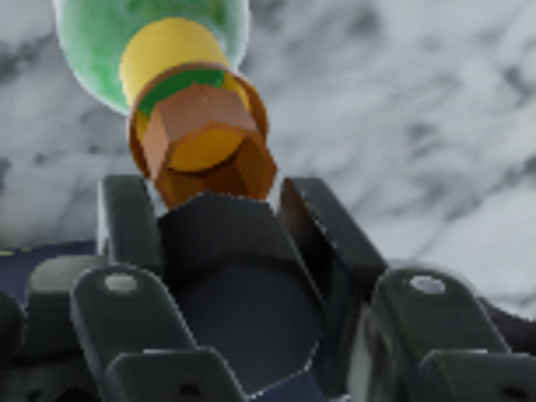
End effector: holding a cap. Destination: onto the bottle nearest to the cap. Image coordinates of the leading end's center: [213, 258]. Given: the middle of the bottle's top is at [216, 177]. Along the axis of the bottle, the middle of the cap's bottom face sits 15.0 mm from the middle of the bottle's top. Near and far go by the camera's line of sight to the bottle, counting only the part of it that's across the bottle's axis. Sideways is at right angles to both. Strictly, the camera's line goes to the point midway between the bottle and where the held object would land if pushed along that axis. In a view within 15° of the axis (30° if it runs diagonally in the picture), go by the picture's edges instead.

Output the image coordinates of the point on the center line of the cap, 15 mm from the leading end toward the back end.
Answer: [230, 308]
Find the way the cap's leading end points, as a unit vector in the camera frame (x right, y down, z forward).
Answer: [-0.02, -0.44, 0.90]
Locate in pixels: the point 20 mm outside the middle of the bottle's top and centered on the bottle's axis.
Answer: [239, 235]
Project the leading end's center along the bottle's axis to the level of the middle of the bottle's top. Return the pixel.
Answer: [197, 214]
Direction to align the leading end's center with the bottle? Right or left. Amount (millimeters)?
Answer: 5.3 mm right
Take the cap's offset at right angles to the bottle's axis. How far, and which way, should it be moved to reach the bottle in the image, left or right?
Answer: 5.3 mm right
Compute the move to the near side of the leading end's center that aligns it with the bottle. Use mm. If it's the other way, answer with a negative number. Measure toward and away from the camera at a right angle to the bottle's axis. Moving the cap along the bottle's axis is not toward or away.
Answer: +5.8
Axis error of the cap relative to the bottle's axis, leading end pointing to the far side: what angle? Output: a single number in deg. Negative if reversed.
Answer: +1
